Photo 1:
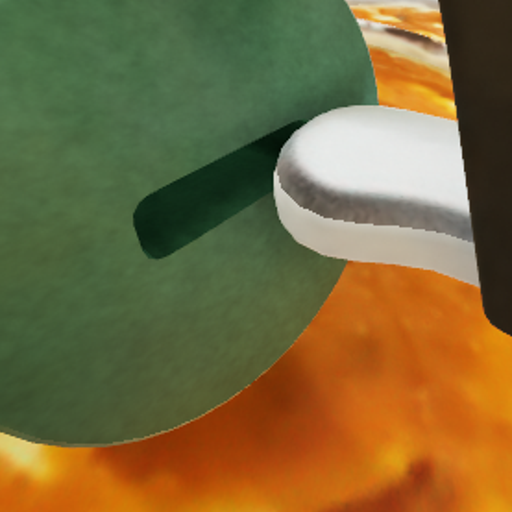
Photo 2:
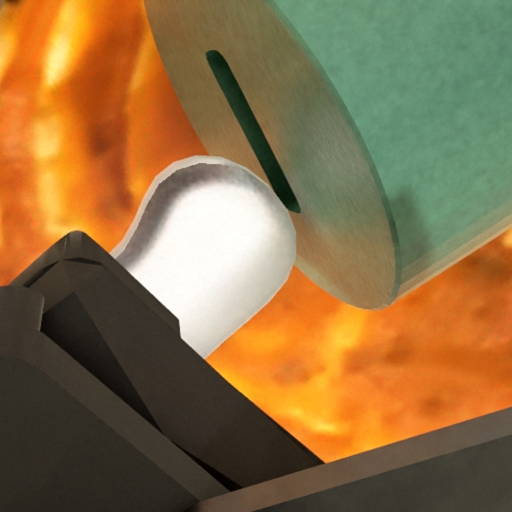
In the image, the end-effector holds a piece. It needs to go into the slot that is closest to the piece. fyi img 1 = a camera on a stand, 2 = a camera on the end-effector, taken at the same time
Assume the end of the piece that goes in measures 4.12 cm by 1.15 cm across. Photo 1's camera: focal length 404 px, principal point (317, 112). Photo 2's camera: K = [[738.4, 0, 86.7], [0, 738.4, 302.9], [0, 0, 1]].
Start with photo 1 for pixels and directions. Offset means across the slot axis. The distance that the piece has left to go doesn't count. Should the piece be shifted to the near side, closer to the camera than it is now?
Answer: Yes
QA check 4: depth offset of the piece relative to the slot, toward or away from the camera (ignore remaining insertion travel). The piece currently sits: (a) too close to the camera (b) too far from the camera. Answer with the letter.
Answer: b
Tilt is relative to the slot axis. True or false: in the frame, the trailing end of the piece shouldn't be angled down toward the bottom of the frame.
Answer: True
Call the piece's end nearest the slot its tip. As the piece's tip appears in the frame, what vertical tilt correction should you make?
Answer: Tip tilted down
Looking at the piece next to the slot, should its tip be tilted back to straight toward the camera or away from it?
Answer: Its tip should be tilted back away from the camera.
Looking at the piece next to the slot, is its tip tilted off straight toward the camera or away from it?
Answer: Its tip is tilted off toward the camera.
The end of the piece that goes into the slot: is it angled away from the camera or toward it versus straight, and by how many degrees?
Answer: Toward the camera, 16°
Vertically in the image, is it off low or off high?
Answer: High
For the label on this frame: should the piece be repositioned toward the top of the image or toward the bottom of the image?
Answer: Bottom
